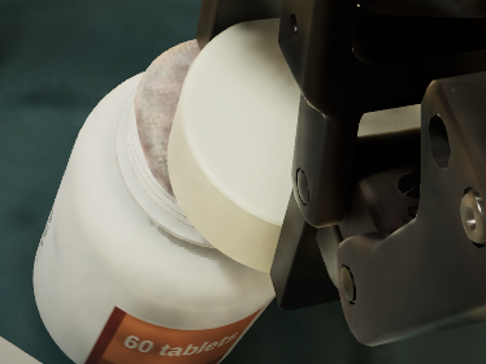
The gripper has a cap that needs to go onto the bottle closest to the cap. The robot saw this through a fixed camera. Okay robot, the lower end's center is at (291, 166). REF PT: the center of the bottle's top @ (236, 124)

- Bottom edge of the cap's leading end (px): (291, 278)
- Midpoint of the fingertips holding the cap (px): (292, 164)
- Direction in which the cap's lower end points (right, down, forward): [-0.23, 0.50, 0.84]
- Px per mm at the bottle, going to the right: 5.5
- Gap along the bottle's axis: 3.9 mm
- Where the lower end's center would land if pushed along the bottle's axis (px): (285, 175)

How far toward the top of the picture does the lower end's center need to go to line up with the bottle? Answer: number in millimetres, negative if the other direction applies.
8.8

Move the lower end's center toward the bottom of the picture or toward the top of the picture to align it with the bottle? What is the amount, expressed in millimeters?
8.8 mm up

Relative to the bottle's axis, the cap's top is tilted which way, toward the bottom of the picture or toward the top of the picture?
Up

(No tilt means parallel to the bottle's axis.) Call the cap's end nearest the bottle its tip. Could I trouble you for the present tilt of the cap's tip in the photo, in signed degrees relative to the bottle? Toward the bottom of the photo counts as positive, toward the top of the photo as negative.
+5.8°
